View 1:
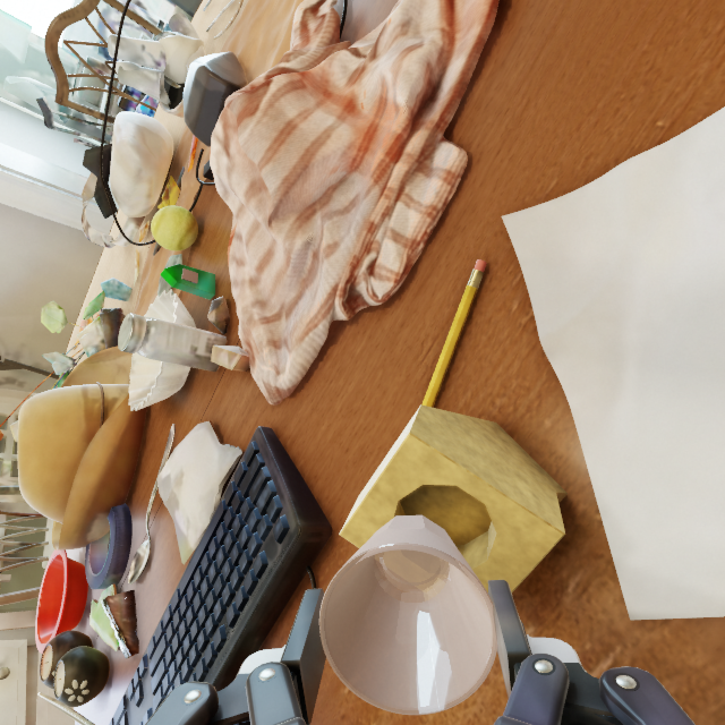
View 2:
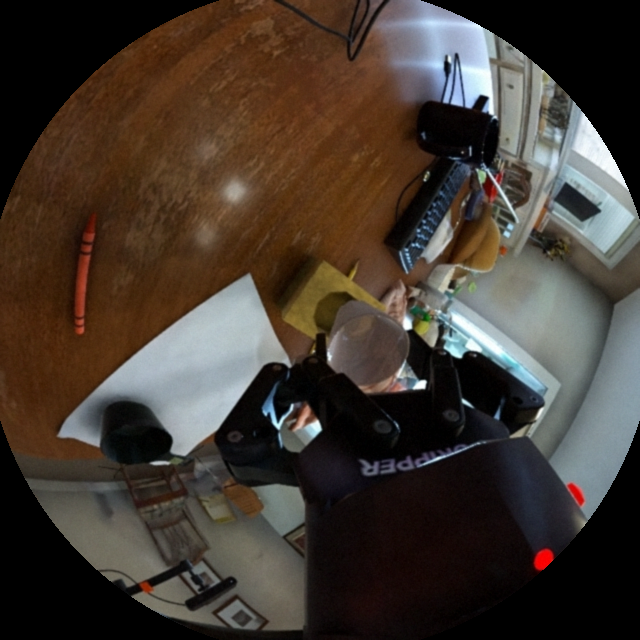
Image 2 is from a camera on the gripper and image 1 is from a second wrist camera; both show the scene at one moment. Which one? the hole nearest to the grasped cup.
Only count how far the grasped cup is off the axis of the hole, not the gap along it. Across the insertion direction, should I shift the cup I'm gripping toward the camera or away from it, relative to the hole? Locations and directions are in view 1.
I should shift it toward the camera.
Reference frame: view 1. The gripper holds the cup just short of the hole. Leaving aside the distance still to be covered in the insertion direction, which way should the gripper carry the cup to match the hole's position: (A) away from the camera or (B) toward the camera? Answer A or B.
B
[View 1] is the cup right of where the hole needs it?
no
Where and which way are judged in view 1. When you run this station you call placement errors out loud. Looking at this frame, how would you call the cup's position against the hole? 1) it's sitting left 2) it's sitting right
1
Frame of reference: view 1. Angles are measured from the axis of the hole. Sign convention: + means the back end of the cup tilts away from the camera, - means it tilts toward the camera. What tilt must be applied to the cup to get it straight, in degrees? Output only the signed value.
+11
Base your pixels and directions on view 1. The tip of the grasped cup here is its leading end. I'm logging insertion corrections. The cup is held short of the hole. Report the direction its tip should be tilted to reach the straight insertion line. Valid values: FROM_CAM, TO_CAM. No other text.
TO_CAM
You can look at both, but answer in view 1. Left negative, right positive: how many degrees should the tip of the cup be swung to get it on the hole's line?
5°
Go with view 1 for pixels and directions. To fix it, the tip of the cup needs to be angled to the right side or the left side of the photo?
It needs to be angled to the right side.
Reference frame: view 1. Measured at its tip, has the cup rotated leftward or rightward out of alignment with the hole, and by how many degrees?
Leftward, 5°
